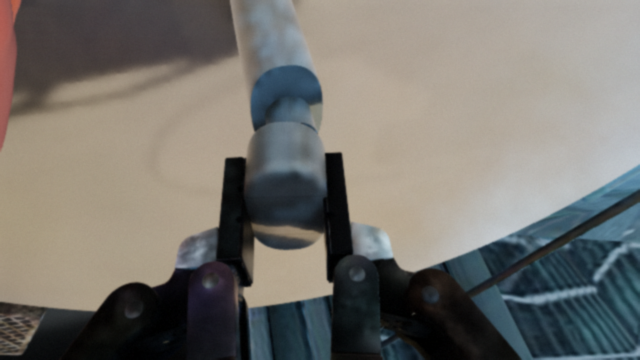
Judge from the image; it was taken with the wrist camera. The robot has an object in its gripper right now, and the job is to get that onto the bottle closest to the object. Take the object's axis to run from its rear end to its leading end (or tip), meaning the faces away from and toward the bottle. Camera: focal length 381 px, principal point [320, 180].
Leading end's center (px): [287, 169]
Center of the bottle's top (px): [294, 140]
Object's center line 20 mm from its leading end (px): [287, 215]
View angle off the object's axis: 48°
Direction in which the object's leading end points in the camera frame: [-0.05, -0.76, 0.64]
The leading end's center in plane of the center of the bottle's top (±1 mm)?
No
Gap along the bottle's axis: 0.91 cm
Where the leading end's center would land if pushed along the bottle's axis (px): [283, 150]
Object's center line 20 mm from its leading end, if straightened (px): [298, 215]
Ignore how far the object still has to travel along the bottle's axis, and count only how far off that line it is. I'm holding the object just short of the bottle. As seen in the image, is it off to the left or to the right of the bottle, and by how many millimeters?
To the left, 5.0 mm
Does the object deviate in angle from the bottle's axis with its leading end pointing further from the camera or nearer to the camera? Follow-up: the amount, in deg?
Further, 4°
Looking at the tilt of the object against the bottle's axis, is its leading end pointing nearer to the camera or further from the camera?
Further
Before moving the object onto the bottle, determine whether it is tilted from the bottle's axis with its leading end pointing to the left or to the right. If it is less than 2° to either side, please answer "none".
Right
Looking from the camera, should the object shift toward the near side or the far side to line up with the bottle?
Near side
